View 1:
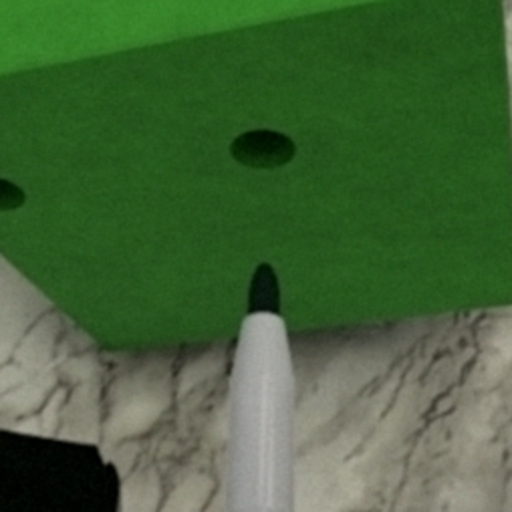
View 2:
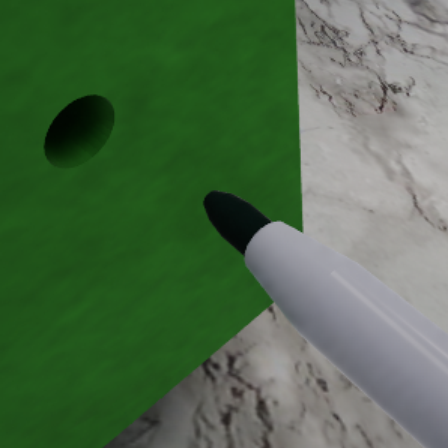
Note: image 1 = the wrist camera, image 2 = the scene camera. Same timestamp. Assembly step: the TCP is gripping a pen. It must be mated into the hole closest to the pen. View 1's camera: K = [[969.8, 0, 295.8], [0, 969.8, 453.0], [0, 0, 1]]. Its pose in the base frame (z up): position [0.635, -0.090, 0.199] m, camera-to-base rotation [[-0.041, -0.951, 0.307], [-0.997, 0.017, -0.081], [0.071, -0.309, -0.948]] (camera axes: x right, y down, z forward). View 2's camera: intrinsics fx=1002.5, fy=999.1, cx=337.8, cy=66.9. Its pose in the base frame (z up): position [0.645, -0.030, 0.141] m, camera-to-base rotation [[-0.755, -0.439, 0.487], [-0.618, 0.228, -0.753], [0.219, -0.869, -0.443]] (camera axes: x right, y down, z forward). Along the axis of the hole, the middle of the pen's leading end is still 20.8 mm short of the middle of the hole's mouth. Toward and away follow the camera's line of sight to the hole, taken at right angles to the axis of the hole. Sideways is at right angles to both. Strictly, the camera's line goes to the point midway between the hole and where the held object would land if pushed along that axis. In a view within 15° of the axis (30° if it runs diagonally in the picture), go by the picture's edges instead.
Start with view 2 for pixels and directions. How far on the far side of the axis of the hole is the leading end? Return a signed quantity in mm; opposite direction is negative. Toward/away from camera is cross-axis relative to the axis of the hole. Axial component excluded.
-2.6
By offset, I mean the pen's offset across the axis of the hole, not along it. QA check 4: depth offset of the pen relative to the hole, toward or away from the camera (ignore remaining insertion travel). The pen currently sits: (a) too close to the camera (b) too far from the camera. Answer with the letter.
a
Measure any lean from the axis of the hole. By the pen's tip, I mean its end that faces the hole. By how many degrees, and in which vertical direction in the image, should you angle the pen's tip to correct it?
2° down
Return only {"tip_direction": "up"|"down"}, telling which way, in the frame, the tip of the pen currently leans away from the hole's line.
{"tip_direction": "up"}
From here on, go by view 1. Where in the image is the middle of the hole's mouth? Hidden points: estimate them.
(263, 150)
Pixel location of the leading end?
(264, 262)
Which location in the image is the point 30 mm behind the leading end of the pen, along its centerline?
(260, 473)
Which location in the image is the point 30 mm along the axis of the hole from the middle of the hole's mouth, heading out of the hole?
(261, 335)
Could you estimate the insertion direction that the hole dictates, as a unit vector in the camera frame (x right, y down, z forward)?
[0.00, -0.95, 0.31]
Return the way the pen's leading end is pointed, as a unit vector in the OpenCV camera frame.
[0.01, -0.96, 0.27]
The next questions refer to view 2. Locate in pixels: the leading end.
(206, 195)
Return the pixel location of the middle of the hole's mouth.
(80, 132)
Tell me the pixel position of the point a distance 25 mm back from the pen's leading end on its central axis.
(384, 345)
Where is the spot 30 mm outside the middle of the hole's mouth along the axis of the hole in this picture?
(259, 274)
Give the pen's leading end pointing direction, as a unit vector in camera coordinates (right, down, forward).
[-0.71, -0.49, 0.50]
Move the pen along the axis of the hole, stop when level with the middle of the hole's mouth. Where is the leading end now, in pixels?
(85, 102)
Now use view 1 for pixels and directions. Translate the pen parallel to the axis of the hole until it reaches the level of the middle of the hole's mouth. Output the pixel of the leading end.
(265, 133)
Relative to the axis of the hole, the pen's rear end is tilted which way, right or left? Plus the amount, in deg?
left, 1 degree
